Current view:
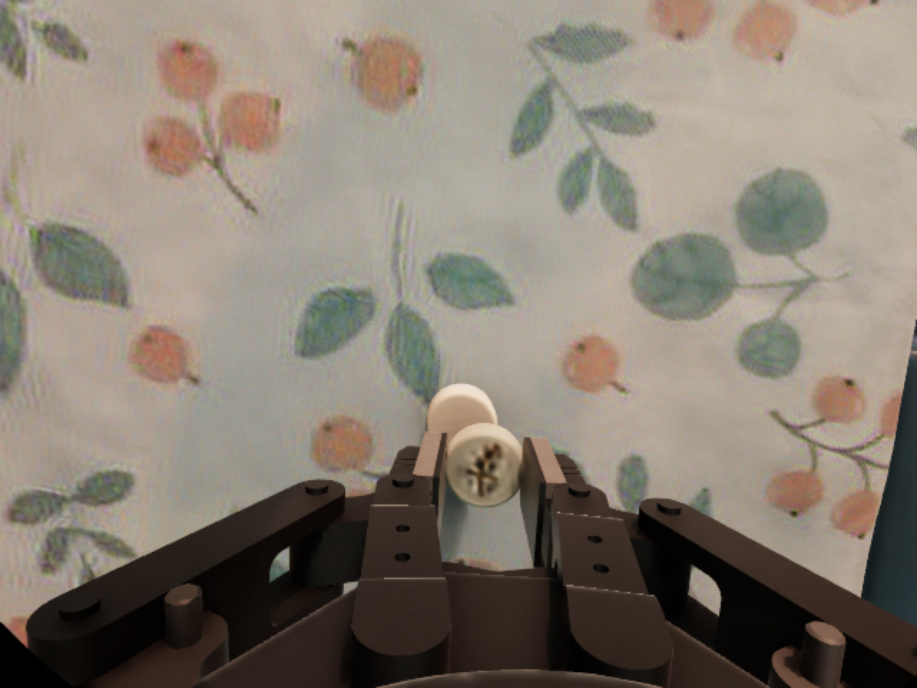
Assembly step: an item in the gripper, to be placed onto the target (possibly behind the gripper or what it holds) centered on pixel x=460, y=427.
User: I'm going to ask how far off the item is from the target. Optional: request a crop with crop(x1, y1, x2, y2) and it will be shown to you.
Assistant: crop(350, 350, 580, 580)
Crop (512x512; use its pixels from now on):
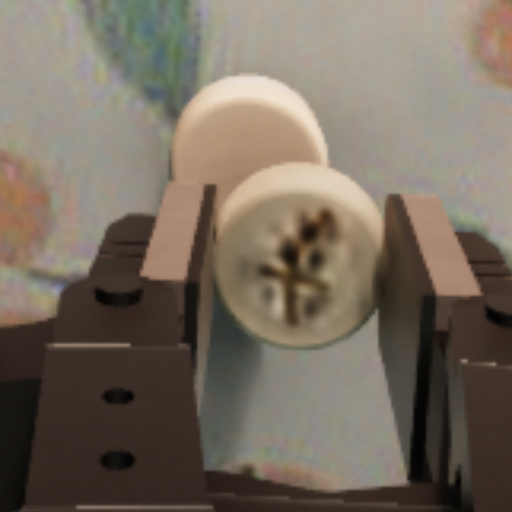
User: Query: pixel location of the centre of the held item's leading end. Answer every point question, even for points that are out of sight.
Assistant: (298, 241)
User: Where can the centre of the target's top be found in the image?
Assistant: (246, 172)
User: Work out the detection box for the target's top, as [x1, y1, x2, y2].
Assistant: [168, 95, 324, 247]
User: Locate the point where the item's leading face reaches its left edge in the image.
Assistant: (213, 233)
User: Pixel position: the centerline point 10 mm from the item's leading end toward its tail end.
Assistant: (299, 270)
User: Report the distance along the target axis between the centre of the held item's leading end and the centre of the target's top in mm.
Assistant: 14.3 mm
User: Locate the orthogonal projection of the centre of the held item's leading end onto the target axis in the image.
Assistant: (241, 200)
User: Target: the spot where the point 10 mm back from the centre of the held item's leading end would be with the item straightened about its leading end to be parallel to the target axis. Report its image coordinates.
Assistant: (298, 266)
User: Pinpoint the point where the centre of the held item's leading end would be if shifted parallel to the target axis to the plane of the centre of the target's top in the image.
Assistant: (299, 210)
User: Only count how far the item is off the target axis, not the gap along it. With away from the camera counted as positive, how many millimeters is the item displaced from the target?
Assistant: 5.1 mm
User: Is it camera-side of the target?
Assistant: No.
